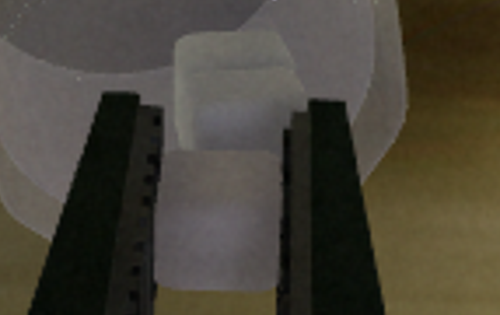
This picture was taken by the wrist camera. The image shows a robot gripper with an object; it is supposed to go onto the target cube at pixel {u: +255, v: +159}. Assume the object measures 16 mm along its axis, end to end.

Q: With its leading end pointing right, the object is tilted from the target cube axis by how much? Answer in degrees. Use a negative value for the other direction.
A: +12
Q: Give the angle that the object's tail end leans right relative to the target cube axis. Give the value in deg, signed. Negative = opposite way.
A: -12
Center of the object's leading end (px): (221, 185)
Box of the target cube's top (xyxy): [198, 104, 313, 214]
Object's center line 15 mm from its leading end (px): (217, 249)
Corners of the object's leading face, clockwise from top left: (161, 142), (283, 146), (279, 228), (161, 224)
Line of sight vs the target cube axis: 30°
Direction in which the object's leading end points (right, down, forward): [-0.01, -0.41, 0.91]
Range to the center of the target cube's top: 20.5 cm
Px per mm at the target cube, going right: 7.6
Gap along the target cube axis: 3.4 mm
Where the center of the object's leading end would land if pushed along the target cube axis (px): (217, 173)
